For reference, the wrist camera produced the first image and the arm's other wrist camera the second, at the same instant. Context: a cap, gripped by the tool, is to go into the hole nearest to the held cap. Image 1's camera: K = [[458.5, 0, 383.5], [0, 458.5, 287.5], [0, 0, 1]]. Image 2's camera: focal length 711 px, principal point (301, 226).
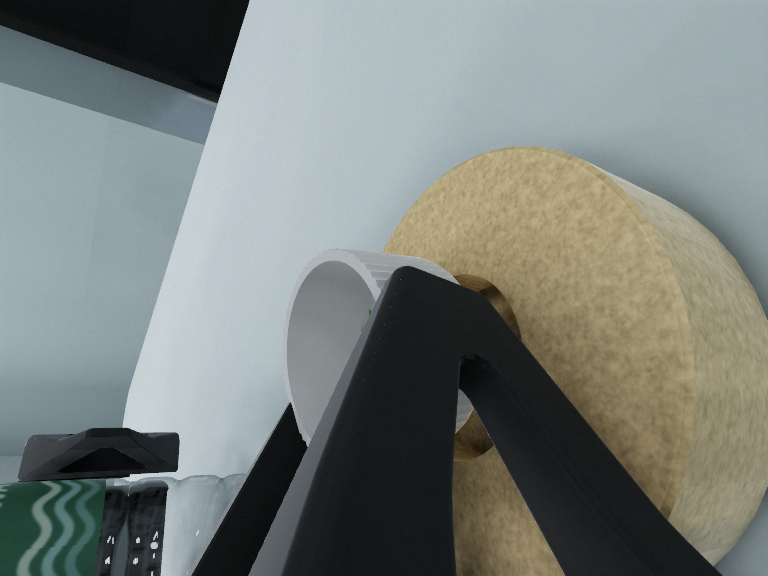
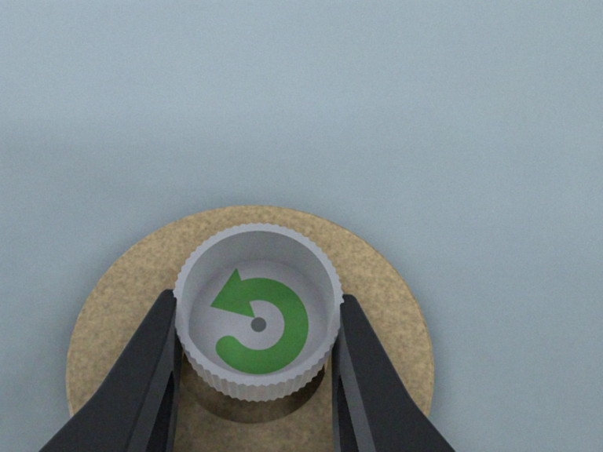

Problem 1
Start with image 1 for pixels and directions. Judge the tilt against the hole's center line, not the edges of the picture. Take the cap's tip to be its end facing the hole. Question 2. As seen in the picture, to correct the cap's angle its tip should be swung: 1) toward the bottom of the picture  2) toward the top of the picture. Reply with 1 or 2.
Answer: 1
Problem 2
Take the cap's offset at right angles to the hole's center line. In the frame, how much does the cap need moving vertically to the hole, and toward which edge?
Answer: 1.6 mm, toward the bottom edge
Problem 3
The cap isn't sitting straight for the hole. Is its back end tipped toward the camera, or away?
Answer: Toward
